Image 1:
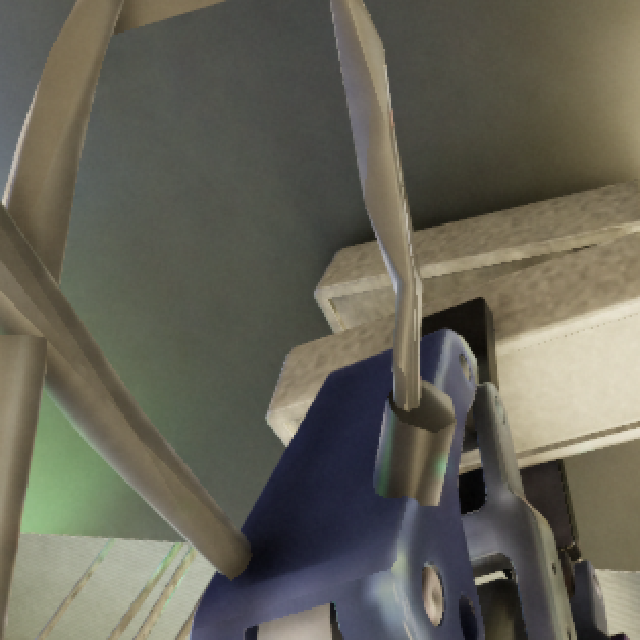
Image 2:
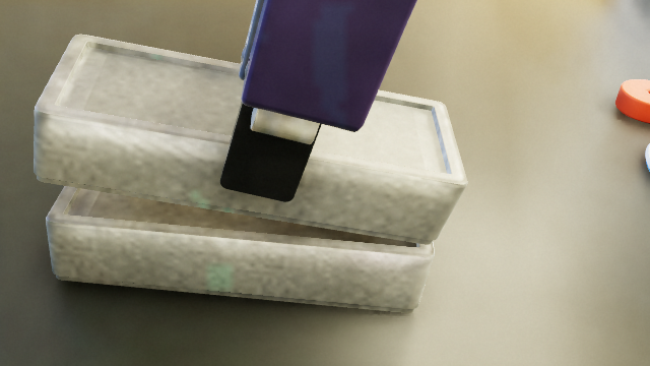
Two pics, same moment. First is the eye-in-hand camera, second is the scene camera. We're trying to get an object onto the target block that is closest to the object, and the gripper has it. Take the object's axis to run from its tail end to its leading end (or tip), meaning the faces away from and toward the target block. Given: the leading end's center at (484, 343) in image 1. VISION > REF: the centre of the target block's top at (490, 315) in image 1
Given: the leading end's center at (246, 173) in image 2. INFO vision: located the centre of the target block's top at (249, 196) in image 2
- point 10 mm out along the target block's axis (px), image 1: (484, 334)
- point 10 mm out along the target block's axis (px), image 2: (250, 172)
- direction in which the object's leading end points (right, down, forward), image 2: [-0.22, 0.78, 0.59]
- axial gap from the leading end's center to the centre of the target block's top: 11 mm
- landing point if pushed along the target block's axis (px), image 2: (245, 200)
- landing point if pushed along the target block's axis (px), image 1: (490, 322)
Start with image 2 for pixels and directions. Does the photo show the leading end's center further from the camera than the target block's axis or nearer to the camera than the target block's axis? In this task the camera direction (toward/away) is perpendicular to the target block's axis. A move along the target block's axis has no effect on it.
nearer
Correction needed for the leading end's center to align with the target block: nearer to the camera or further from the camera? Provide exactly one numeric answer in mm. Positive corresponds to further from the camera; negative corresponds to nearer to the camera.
3
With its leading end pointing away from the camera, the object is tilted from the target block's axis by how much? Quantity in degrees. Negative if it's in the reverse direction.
4
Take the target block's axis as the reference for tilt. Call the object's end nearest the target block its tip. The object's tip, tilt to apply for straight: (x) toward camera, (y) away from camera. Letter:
x
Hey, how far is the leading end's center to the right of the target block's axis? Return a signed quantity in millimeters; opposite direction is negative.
-1
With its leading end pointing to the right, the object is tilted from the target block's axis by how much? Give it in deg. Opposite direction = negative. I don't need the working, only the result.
-7
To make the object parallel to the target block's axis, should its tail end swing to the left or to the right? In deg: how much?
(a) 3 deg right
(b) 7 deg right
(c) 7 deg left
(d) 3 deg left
c
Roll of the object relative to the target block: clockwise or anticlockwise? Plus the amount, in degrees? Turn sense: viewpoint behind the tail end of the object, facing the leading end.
4 deg anticlockwise
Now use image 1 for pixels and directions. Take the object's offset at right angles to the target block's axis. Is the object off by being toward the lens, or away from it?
Away from the lens, 3 mm.
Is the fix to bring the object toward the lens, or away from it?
Toward the lens, 3 mm.
